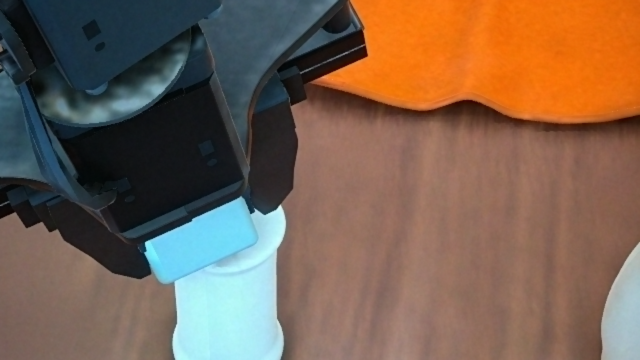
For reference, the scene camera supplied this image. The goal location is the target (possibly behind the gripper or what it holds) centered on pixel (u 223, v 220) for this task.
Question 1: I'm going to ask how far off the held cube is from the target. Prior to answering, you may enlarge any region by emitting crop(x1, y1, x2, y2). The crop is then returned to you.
crop(0, 40, 310, 350)
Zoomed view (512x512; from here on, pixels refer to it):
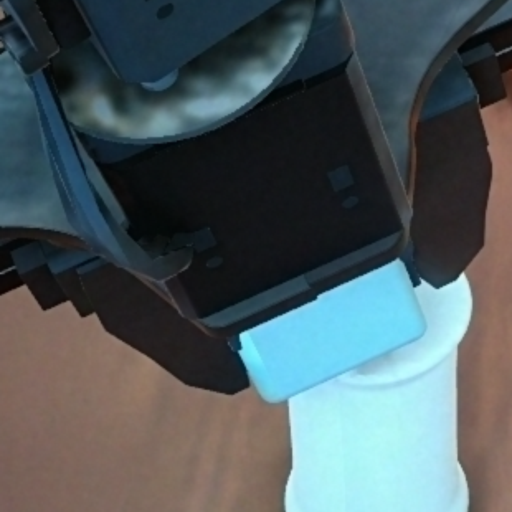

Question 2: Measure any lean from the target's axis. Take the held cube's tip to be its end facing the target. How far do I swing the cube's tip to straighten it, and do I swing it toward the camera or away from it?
3°, toward the camera

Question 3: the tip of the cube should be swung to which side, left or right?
left

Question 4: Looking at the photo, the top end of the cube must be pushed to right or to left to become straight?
right

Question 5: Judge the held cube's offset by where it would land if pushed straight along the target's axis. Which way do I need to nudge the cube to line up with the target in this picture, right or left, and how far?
Right, 6.4 mm

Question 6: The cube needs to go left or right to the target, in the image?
Right

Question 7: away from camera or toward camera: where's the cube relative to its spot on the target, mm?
toward camera, 5.2 mm

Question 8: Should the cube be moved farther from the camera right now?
Yes

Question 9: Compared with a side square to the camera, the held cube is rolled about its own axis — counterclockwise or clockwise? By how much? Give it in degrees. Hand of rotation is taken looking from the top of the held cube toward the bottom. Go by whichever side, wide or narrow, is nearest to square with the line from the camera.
0 degrees

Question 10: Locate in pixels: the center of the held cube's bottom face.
(324, 313)

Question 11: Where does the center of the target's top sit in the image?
(368, 298)

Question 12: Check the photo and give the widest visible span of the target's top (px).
207 px

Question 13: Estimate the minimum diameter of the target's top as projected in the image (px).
154 px

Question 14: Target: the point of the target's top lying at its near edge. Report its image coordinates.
(373, 379)

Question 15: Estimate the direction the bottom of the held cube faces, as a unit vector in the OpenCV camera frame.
[0.21, 0.62, 0.76]

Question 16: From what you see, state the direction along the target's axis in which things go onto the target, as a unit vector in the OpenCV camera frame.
[-0.02, 0.68, 0.73]

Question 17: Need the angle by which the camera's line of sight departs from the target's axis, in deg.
41 degrees

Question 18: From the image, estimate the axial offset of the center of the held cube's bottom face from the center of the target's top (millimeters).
3.2 mm
